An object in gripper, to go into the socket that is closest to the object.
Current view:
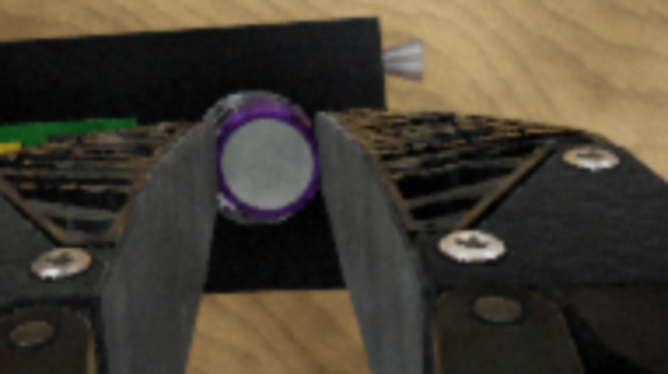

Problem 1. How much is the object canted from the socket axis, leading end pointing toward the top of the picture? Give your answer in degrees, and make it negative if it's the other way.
11

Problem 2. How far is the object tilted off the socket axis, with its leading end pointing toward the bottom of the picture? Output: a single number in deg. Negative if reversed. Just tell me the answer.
-11
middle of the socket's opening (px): (255, 157)
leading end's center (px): (267, 149)
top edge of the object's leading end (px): (266, 97)
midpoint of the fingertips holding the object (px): (266, 149)

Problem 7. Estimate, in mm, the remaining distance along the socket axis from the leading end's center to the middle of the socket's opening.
Hard to tell from nearly end-on: probably 0 to 9 mm. A look from the side would help.
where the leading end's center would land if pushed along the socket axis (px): (267, 149)
